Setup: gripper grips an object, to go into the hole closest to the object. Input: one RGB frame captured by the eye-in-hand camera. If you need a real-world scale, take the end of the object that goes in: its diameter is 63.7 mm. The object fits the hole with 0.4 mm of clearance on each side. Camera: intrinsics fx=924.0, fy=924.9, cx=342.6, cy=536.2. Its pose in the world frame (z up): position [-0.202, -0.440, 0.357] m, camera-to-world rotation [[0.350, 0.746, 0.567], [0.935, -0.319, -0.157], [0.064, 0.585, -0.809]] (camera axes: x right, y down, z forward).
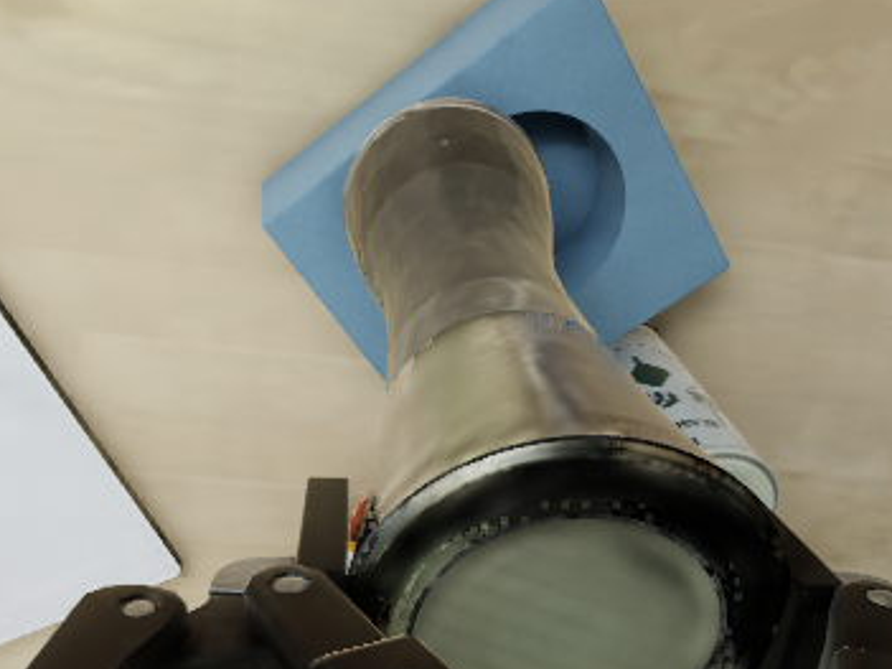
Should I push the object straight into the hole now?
Not yet. Tilt the object's rear end 4.0° right, pivoting on its leading end. Shift the object 30.7 mm right and 7.5 mm toward the bottom of the picture. Then guide it straight in.

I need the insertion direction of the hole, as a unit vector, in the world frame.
[0.00, 0.00, -1.00]

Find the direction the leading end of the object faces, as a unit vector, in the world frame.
[0.00, 0.07, -1.00]

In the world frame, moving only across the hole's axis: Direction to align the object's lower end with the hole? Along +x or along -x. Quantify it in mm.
+x, 17.8 mm

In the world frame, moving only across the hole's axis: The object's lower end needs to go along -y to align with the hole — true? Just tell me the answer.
no

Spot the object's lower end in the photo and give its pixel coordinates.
[444, 209]

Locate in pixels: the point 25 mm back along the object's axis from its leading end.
[451, 237]

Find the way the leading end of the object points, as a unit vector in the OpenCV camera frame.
[0.01, -0.60, 0.80]

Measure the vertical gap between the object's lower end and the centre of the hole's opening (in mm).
15.7 mm

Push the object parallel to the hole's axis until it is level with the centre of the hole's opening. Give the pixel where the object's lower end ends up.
[437, 194]
